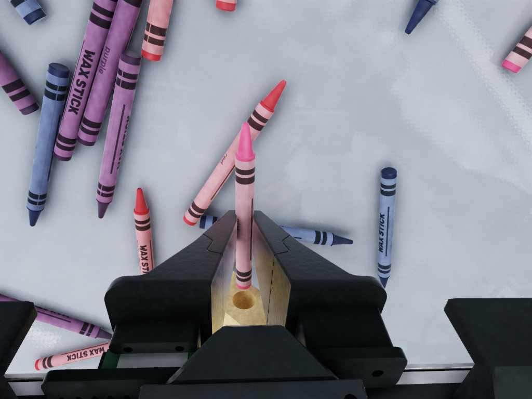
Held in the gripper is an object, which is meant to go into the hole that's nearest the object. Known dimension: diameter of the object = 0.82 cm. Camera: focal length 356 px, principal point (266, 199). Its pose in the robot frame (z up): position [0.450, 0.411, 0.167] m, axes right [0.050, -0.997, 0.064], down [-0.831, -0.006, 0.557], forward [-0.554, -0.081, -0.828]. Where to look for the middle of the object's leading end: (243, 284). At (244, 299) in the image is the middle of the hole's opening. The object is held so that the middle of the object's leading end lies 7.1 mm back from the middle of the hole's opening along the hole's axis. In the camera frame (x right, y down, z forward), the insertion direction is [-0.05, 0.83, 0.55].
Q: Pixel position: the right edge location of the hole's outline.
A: (255, 299)
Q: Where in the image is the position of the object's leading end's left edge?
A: (236, 284)
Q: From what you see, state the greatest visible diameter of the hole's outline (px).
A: 23 px
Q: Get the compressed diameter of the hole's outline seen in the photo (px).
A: 18 px
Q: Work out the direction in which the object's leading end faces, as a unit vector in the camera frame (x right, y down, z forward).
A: [-0.05, 0.80, 0.60]
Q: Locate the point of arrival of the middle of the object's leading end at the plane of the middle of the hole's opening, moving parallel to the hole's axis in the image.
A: (243, 293)
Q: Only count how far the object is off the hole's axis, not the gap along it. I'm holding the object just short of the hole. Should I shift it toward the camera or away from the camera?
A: I should shift it toward the camera.
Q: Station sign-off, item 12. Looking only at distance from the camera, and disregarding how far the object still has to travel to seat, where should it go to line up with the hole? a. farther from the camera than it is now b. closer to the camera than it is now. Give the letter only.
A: b
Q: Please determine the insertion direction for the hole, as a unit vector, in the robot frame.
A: [-1.00, 0.00, 0.00]
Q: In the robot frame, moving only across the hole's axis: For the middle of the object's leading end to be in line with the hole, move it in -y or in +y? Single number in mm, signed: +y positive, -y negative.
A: -0.2
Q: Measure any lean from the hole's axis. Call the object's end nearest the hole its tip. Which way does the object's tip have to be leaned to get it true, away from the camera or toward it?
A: Toward
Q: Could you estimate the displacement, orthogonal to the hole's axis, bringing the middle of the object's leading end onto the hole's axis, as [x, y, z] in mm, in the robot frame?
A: [0.0, -0.2, 4.6]
